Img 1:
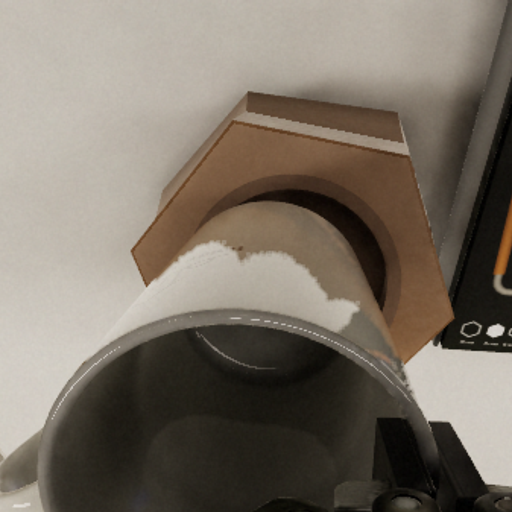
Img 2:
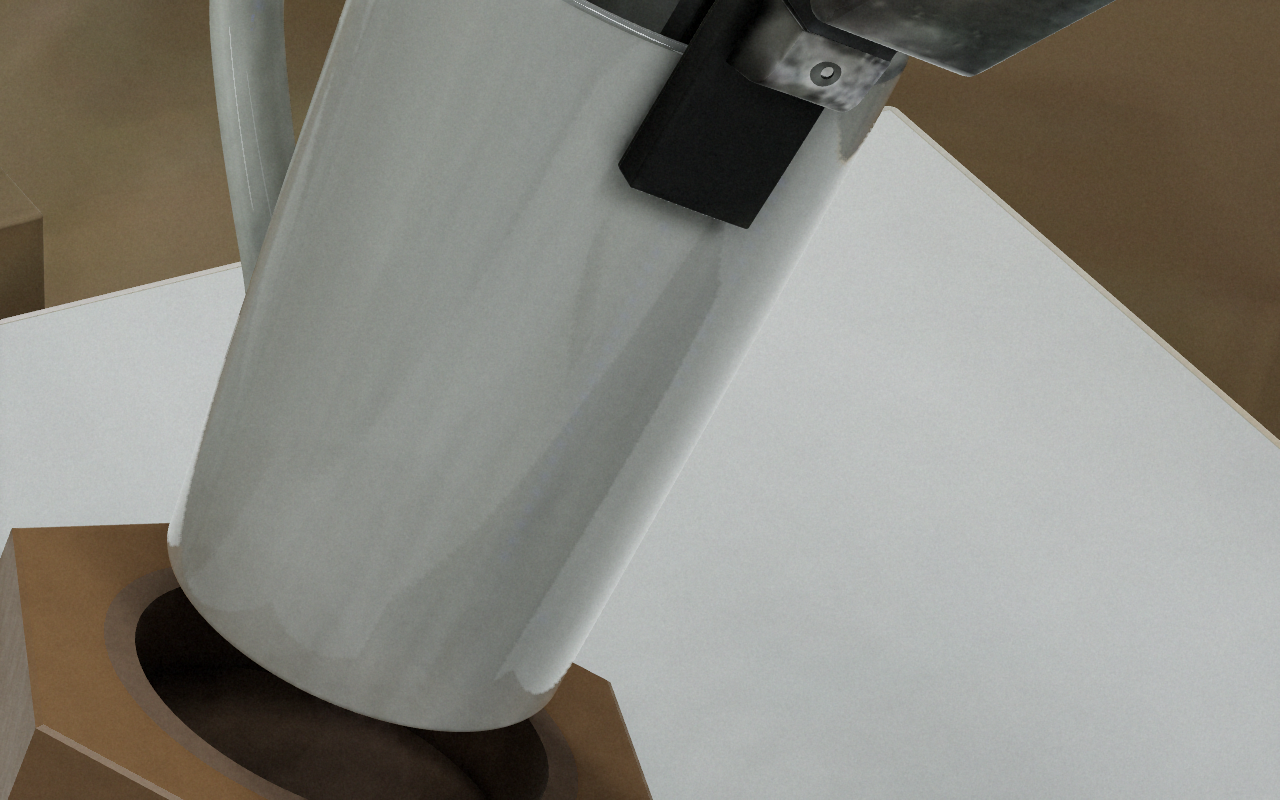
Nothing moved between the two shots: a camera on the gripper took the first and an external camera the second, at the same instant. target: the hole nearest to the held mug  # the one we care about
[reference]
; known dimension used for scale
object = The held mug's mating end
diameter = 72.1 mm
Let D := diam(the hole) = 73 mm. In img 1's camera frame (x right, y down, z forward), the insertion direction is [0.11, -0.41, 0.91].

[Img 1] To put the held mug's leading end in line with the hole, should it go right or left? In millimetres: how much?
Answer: right, 6.9 mm

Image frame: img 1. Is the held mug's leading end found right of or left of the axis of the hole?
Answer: left

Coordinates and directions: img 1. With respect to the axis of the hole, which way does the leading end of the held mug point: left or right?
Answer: left
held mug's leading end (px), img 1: (269, 295)
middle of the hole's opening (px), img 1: (291, 284)
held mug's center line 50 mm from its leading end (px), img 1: (260, 350)
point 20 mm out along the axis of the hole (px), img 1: (286, 301)
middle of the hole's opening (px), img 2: (344, 700)
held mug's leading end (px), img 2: (365, 603)
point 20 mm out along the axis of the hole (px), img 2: (387, 600)
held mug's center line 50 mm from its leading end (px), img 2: (476, 354)
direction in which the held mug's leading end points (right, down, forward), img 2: [-0.39, 0.82, 0.42]
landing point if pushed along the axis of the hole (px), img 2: (333, 677)
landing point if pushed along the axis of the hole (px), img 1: (273, 283)

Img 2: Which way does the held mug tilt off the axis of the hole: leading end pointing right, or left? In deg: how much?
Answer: left, 1°
